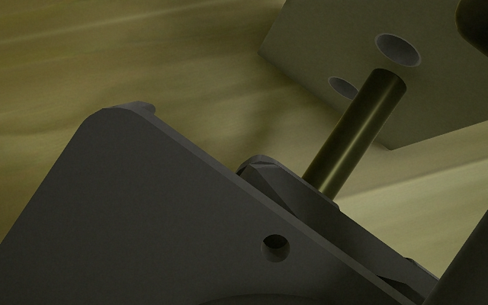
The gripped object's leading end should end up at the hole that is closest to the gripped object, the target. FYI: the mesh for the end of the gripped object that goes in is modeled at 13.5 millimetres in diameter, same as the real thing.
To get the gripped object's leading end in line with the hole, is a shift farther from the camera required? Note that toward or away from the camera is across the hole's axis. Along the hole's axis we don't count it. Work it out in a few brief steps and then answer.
Leading end at (389, 79), hole at (397, 50)
Gap along the axis ≈ 6.3 mm
Pushed straight in, it lands at (399, 65)
Its miss has a component of 12.1 px farther from the camera
Scale that way ≈ 1.41 px/mm
Offset = 12.1 / 1.41 = 8.6 mm
So: no
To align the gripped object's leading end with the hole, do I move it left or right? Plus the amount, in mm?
left, 3.3 mm
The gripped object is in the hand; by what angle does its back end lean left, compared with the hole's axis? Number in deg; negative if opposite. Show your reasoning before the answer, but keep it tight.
Leading end at (389, 79)
30 mm back along its center line: (344, 149)
If it were straight, that would be at (343, 149)
The difference has a component of 0.9 px right
At about 3.03 px/mm, that's 0.9 / 3.03 = 0.3 mm
Its back end leans asin(0.3 / 30) = 1° that way, so its leading end points left
So: -1
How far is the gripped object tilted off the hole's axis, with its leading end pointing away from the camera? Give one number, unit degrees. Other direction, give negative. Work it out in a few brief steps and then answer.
Leading end at (389, 79)
30 mm back along its center line: (344, 149)
If it were straight, that would be at (343, 149)
The difference has a component of 0.7 px closer to the camera
At about 0.87 px/mm, that's 0.7 / 0.87 = 0.8 mm
Its back end leans asin(0.8 / 30) = 2° that way, so its leading end points farther from the camera
So: 2
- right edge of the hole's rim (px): (418, 62)
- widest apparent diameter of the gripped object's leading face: 40 px
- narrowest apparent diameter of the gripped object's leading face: 18 px
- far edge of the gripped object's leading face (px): (384, 87)
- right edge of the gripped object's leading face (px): (407, 90)
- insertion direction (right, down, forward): [0.57, -0.80, 0.19]
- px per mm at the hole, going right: 3.0
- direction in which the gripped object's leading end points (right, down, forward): [0.56, -0.80, 0.21]
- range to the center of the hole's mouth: 19.3 cm
